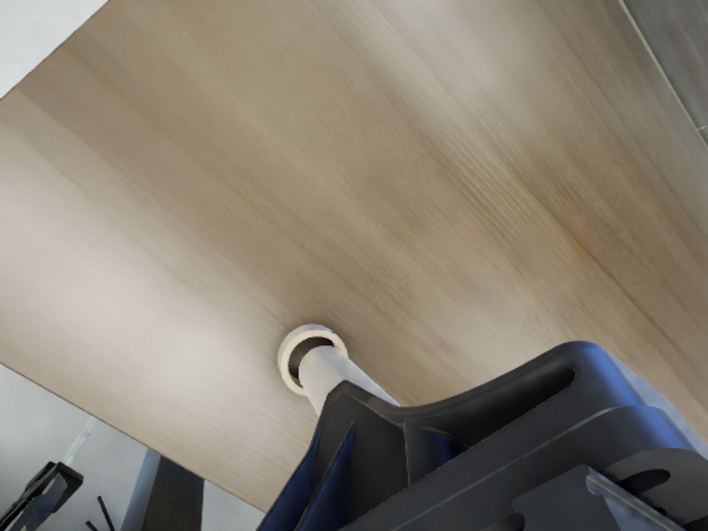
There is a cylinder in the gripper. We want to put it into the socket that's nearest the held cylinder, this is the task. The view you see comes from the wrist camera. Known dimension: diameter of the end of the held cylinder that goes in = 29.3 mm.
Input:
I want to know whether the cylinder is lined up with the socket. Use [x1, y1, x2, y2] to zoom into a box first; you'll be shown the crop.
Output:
[260, 290, 400, 430]
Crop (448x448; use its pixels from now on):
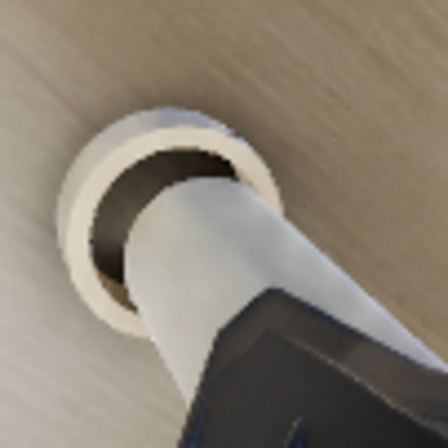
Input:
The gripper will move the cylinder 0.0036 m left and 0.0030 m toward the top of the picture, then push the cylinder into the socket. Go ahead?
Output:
No. Swing the cylinder's tail end 2 deg toward the bottom of the picture, pivoting on its leading end. Then make that move, and guide it straight in.
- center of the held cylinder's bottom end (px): [203, 255]
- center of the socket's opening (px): [178, 234]
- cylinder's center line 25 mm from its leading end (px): [238, 302]
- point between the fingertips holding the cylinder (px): [340, 360]
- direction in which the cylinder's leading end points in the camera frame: [-0.31, -0.04, 0.95]
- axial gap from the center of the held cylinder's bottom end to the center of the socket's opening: 0.0043 m
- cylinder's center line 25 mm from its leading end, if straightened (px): [240, 308]
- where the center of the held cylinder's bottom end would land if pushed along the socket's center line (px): [197, 247]
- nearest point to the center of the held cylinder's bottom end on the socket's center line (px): [183, 241]
